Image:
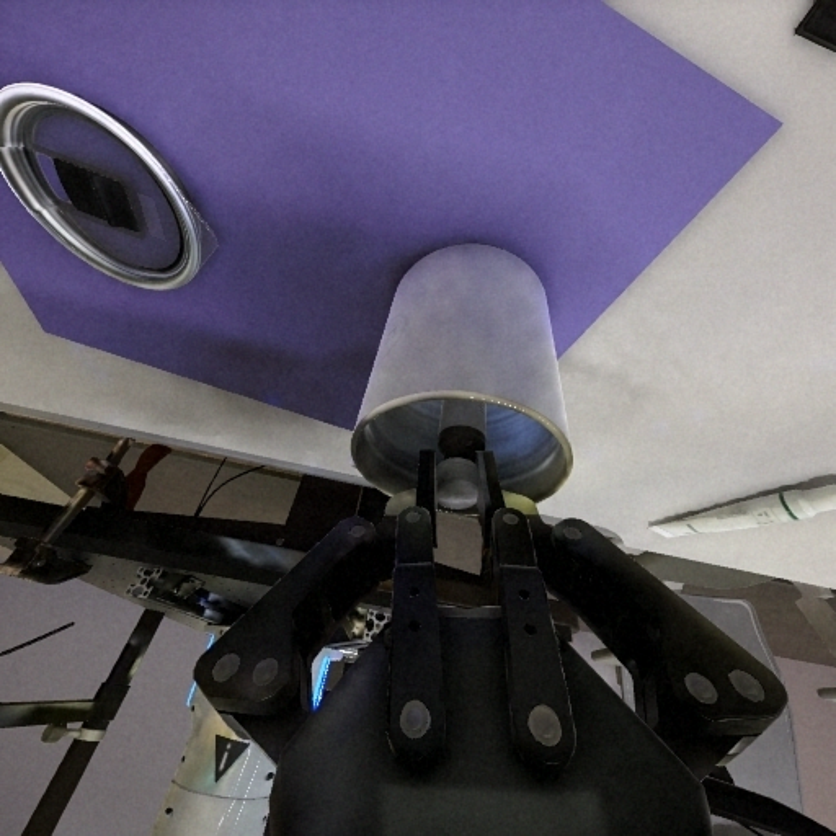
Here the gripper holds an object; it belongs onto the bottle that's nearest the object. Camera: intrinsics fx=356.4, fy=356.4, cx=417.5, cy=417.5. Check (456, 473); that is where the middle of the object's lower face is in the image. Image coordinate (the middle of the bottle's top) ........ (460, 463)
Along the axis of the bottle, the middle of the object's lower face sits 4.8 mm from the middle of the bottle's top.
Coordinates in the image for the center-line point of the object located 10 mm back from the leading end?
(457, 489)
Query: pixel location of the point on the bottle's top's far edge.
(459, 472)
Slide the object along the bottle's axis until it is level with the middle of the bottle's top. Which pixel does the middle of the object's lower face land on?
(457, 464)
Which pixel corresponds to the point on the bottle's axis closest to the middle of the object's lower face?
(459, 472)
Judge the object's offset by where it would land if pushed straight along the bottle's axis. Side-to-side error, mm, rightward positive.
-1.5 mm
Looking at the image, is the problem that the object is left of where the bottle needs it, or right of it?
It's left of it.
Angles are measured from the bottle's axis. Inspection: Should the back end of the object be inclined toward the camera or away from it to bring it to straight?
The back end should be inclined 11° away from the camera.
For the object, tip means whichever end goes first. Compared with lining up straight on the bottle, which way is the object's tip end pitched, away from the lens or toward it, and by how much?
Away from the lens, 11°
